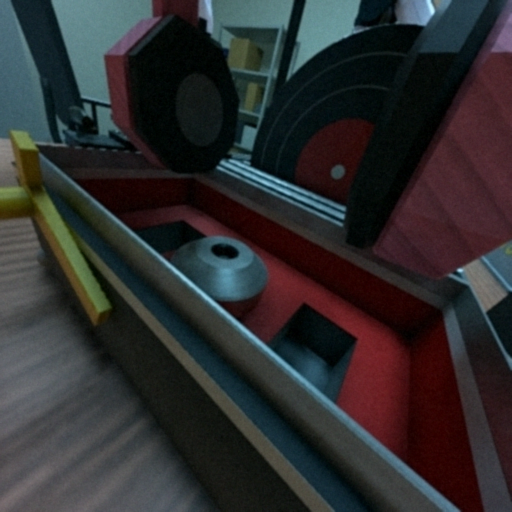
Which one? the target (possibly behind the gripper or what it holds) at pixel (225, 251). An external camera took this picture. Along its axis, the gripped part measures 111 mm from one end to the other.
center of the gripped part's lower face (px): (258, 197)
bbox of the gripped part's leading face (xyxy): [145, 162, 441, 285]
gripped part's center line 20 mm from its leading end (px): (271, 133)
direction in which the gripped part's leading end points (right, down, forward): [-0.19, 0.85, 0.50]
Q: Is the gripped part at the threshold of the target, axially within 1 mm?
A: no
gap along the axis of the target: 20.9 mm
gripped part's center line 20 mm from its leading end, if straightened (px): (275, 134)
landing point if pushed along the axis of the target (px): (245, 246)
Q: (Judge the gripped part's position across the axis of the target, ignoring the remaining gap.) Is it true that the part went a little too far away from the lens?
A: Yes
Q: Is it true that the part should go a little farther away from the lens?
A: No
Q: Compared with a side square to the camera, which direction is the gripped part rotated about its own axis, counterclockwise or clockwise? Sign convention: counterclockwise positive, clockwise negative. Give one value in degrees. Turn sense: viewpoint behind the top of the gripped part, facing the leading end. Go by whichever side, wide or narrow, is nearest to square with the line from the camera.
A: -33
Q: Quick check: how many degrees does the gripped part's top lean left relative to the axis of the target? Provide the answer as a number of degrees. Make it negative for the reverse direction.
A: 4
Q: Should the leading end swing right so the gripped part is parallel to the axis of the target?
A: no
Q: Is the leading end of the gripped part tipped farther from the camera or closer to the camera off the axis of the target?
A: closer
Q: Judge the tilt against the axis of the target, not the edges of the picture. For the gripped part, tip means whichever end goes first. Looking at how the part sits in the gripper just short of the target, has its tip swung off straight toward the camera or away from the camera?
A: Its tip has swung 2° toward the camera.
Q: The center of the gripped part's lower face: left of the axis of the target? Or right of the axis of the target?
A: right
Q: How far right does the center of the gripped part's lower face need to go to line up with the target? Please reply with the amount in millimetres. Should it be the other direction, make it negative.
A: -7.2
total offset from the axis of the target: 9.9 mm
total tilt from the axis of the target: 5°
